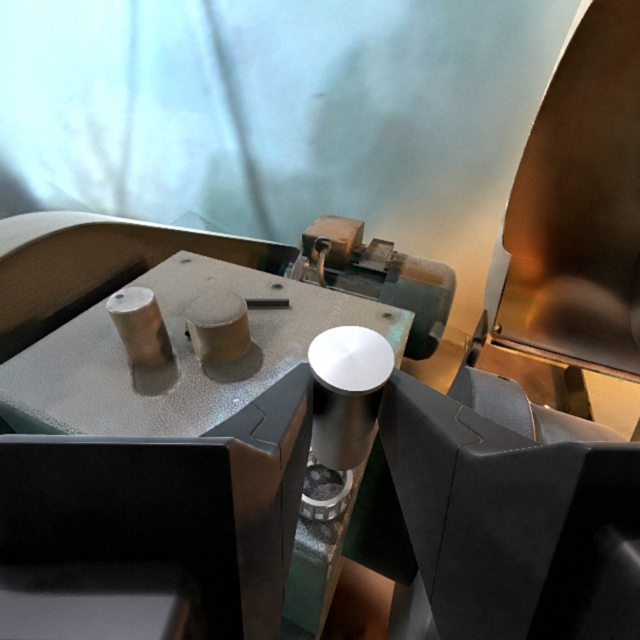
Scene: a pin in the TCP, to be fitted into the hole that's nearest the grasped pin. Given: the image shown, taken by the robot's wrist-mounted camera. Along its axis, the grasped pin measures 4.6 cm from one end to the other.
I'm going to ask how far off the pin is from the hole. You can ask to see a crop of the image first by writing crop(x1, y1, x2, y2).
crop(130, 300, 430, 600)
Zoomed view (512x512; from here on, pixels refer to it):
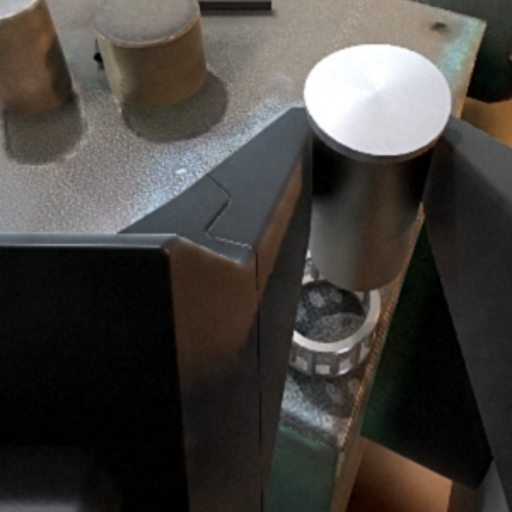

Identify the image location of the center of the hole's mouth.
(325, 296)

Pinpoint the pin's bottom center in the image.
(357, 243)

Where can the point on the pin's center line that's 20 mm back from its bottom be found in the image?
(365, 188)

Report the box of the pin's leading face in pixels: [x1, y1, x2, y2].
[308, 200, 407, 293]

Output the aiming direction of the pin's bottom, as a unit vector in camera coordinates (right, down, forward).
[-0.02, 0.73, 0.68]

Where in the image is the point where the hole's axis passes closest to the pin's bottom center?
(330, 240)

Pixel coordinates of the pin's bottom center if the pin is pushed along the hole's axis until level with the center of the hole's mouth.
(350, 299)

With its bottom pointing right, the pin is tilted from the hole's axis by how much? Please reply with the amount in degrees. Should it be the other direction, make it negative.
0

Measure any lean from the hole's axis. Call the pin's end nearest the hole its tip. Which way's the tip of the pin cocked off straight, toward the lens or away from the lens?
Away

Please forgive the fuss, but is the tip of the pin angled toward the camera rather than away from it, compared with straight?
No

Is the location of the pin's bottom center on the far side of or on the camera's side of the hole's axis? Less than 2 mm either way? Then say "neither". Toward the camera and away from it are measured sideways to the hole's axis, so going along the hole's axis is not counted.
neither
